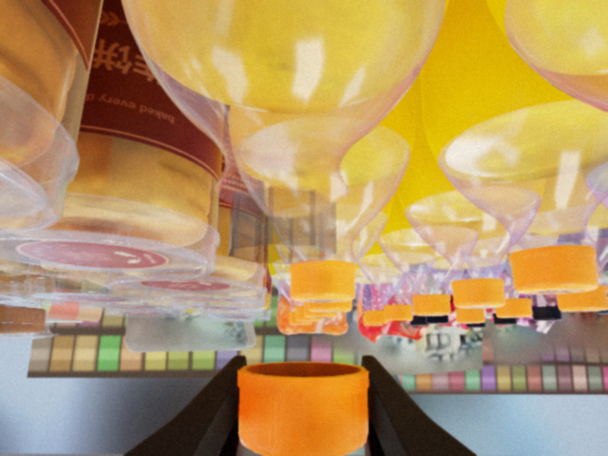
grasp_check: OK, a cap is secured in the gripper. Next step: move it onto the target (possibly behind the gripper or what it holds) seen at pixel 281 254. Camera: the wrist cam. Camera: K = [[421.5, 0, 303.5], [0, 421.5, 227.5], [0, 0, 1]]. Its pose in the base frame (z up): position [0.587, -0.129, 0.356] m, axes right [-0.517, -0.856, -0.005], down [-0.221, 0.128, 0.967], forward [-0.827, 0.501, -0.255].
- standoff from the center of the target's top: 26 mm
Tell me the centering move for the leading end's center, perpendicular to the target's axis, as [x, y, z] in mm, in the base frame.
[10.0, 0.3, 0.0]
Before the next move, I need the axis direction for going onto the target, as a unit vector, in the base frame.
[0.00, 0.00, -1.00]
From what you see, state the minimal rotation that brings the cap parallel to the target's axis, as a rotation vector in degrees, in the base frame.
[2, 3, 0]
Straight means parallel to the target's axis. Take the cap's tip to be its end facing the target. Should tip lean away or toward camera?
away
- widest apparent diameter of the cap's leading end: 132 px
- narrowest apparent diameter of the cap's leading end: 17 px
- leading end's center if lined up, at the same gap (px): (279, 371)
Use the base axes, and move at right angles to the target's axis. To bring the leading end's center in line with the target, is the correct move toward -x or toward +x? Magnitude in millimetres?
10 mm +x
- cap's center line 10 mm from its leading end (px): (303, 412)
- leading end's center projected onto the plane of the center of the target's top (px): (304, 261)
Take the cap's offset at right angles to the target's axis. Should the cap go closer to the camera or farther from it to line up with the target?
Closer
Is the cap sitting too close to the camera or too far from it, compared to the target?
Too far
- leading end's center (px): (303, 368)
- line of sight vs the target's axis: 79°
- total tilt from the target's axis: 3°
